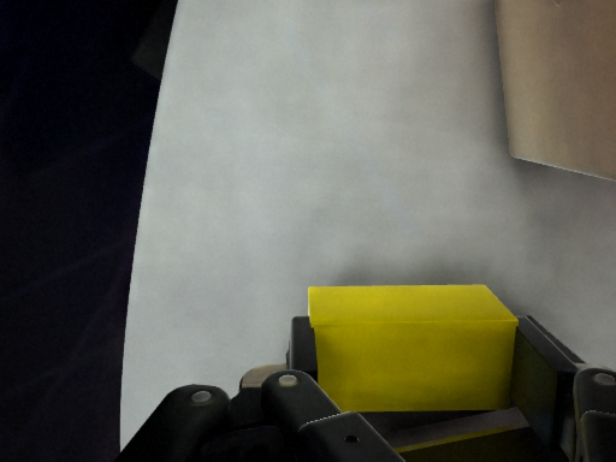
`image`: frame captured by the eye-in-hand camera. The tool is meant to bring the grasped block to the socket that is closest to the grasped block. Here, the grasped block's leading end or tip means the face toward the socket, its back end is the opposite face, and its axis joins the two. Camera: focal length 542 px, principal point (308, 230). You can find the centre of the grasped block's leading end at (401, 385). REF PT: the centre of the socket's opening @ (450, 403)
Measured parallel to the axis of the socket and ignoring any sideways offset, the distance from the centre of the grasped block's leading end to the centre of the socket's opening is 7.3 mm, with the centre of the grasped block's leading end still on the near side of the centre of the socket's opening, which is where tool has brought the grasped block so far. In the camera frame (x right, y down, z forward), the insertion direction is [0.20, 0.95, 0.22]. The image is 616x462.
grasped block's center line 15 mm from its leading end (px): (403, 343)
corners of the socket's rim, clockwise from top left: (346, 395), (525, 359), (575, 411), (358, 455)
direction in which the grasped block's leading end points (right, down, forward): [0.00, 0.97, 0.26]
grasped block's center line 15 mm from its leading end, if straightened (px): (393, 343)
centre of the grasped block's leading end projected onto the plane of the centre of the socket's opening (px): (405, 405)
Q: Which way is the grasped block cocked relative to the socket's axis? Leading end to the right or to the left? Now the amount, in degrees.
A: 11 degrees left
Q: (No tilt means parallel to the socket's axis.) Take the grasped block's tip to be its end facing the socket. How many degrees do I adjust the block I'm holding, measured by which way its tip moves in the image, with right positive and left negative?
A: 11°
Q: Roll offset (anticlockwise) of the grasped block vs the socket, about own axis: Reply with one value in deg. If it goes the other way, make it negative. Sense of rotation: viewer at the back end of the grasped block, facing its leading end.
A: -1
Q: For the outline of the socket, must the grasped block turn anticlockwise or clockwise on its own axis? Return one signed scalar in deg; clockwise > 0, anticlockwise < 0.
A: -1
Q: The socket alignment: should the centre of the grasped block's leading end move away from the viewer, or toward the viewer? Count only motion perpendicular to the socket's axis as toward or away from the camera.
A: toward
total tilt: 11 degrees
